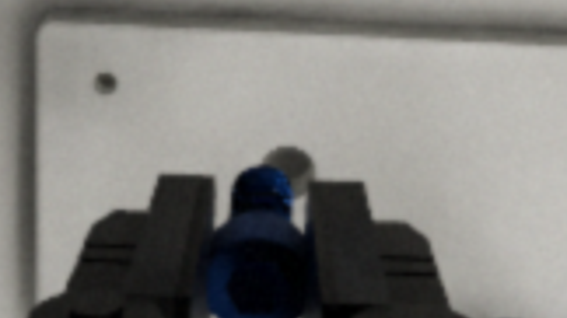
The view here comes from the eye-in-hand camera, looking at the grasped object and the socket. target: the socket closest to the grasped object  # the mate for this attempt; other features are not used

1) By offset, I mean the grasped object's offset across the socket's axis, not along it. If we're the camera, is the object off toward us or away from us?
toward us
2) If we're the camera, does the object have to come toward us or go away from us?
away from us
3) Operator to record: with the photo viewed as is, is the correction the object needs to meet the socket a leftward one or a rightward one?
Rightward
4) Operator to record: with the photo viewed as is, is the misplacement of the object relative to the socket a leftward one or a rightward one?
Leftward
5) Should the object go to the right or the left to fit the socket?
It should go to the right.
